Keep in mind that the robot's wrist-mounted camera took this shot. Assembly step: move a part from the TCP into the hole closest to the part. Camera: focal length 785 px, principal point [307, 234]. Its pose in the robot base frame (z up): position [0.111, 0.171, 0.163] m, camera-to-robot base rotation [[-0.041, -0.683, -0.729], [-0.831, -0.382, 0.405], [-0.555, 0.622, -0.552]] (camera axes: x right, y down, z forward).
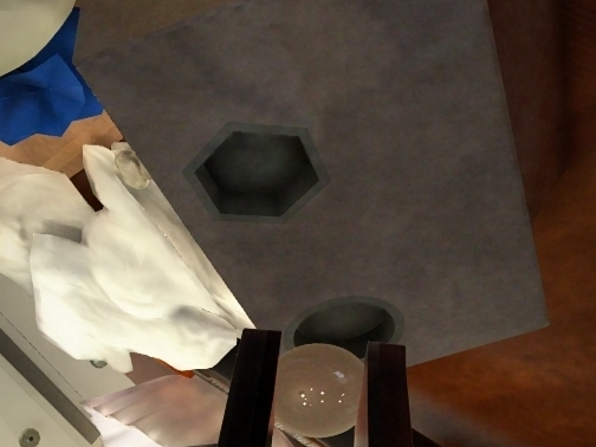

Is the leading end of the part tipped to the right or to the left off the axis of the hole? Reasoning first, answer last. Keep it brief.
Leading end at [319, 375]
10 mm back along its center line: [317, 413]
If it were straight, that would be at [326, 423]
The difference has a component of 7.1 px to the left
At about 5.62 px/mm, that's 7.1 / 5.62 = 1.3 mm
Its rear end leans asin(1.3 / 10) = 7° that way, so its leading end points to the right
=> right
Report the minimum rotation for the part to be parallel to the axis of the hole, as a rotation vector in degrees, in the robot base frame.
[9, -12, -10]
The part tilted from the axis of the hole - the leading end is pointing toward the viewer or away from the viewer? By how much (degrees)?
17 degrees away
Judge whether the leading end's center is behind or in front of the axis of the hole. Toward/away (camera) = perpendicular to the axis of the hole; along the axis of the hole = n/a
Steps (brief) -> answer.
Leading end at [319, 375], hole at [344, 334]
Gap along the axis ≈ 16.5 mm
Pushed straight in, it lands at [308, 306]
Its miss has a component of 32.6 px toward the viewer
Scale that way ≈ 2.9 px/mm
Offset = 32.6 / 2.9 = 11.2 mm
=> in front
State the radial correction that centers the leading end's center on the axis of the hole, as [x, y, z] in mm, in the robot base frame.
[-10.7, -5.5, -4.6]
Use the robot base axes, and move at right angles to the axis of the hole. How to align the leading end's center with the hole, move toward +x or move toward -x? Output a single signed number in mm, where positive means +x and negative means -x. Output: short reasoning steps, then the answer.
Move to the right ≈ 6.3 mm, along [0.08, -0.76, -0.65]
Move away from the viewer ≈ 11.3 mm, along [-1.00, -0.06, -0.05]
x: 6.3 × 0.08 + 11.3 × -1.0 = -10.8 mm
=> -10.8
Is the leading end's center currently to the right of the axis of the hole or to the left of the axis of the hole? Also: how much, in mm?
6.3 mm left
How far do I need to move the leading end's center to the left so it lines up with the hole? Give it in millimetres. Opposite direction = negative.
-6.3
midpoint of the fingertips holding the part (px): [319, 376]
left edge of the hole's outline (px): [293, 342]
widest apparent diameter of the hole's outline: 102 px
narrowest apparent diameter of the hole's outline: 59 px
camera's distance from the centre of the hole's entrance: 16.8 cm
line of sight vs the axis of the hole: 55 degrees
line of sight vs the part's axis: 41 degrees
